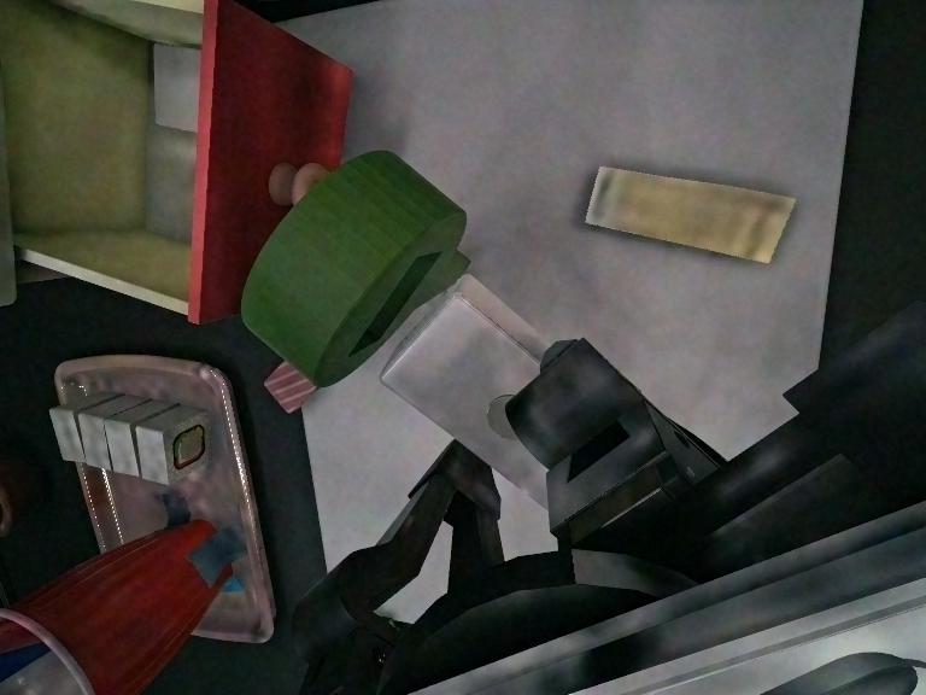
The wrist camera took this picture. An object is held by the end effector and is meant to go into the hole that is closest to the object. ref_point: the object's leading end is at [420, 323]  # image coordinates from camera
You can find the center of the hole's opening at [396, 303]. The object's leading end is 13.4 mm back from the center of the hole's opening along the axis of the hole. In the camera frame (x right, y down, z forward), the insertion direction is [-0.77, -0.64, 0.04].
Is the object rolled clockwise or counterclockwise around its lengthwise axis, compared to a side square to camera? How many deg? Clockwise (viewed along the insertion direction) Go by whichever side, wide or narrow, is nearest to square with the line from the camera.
counterclockwise, 23.9 degrees

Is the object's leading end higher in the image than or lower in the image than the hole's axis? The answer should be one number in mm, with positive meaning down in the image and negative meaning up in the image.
-0.1

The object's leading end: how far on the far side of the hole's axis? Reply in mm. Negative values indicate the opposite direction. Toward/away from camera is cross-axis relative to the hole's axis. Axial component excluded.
-16.3

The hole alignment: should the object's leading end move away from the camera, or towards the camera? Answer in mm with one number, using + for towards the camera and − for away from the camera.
-16.3

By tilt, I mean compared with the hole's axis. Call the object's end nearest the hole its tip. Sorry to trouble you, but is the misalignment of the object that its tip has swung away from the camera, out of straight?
No

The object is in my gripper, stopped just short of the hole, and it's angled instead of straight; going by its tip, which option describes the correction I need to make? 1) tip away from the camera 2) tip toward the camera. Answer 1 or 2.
1
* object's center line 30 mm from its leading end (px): [492, 382]
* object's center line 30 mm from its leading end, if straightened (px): [494, 385]
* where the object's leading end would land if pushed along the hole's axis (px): [388, 295]
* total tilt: 13.3 degrees
